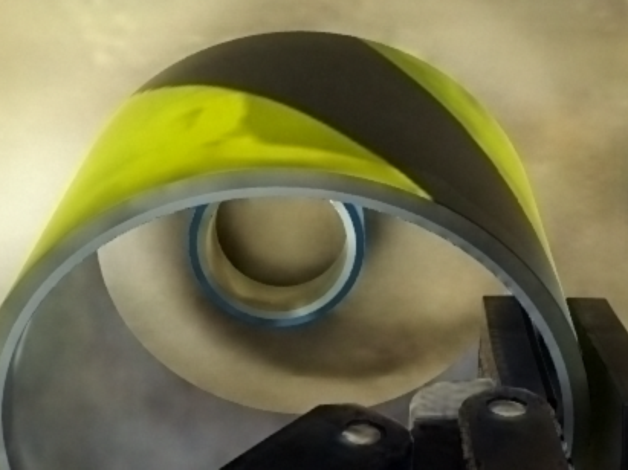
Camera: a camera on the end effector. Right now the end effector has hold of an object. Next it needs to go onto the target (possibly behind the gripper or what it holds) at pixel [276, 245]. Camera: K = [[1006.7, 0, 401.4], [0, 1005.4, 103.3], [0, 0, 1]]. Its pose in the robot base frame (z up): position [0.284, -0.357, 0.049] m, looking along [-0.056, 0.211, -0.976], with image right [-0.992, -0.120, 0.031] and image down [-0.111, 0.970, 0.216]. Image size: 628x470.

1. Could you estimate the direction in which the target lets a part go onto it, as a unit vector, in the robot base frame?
[0.00, 0.00, -1.00]
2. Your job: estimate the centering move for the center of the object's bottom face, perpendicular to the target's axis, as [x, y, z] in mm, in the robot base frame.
[6.2, 3.2, 0.0]
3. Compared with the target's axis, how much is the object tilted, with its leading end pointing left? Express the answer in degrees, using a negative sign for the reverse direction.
+2
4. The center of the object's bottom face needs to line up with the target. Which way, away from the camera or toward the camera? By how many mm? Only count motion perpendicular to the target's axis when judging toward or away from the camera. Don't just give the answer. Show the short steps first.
Leading end at (307, 247), target at (276, 245)
Gap along the axis ≈ 8.0 mm
Pushed straight on, it lands at (309, 233)
Its miss has a component of 18.5 px toward the camera
Scale that way ≈ 4.83 px/mm
Offset = 18.5 / 4.83 = 3.8 mm
So: Away, 3.8 mm
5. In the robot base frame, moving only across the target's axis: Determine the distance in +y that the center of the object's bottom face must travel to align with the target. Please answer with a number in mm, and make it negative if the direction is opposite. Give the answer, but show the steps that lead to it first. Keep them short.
Move right ≈ -5.8 mm, along [-0.99, 0.10, 0.00]
Move away from the camera ≈ 3.8 mm, along [0.10, 0.99, 0.00]
y: -5.8 × 0.1 + 3.8 × 0.99 = 3.2 mm
So: +3.2
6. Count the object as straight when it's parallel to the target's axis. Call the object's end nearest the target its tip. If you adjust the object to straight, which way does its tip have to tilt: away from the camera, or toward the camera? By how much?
Away from the camera, 10 degrees
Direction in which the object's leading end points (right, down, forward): [-0.03, -0.39, 0.92]
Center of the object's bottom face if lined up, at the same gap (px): (272, 260)
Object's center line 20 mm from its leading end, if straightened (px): (299, 289)
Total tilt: 10 degrees
